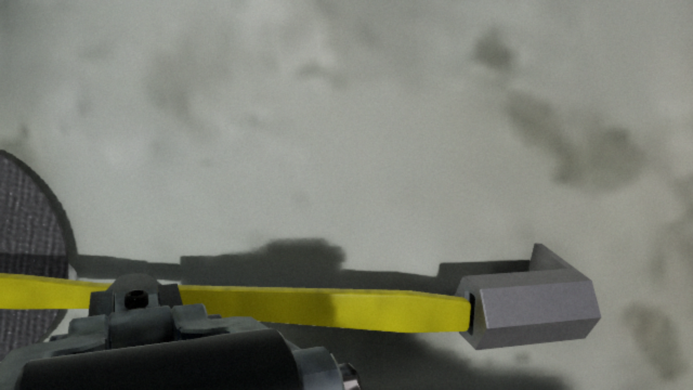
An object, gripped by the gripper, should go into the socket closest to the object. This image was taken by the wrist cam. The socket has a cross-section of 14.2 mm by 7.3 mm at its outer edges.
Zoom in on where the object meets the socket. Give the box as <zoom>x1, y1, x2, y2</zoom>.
<zoom>330, 220, 500, 390</zoom>
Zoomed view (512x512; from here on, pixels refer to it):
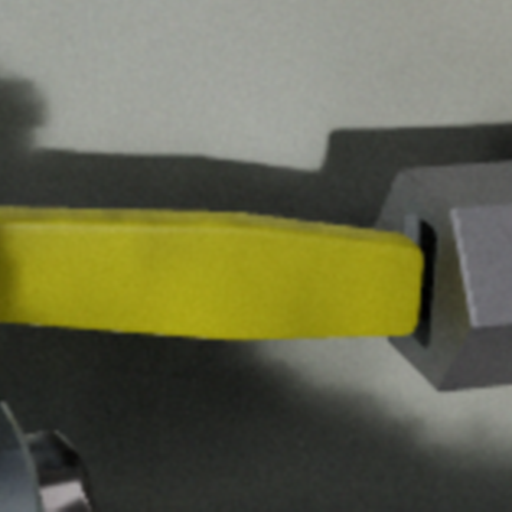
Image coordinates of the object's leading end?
(415,284)
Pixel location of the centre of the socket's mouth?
(417,278)
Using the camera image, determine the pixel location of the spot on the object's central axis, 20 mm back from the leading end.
(235,275)
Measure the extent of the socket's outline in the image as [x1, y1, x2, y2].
[398, 206, 437, 352]
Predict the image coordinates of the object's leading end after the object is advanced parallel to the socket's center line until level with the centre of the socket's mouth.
(432,283)
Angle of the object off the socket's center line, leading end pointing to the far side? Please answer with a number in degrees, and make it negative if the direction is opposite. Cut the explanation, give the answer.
-8
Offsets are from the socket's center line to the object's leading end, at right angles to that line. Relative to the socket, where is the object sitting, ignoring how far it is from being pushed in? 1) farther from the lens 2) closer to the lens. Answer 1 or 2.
2
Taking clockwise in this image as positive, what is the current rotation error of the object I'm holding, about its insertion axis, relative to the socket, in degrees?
-6°
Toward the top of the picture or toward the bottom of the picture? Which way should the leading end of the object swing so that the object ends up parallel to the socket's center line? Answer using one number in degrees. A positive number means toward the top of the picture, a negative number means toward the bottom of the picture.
8
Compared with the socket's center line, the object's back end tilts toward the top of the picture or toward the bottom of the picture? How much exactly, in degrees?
8 degrees up
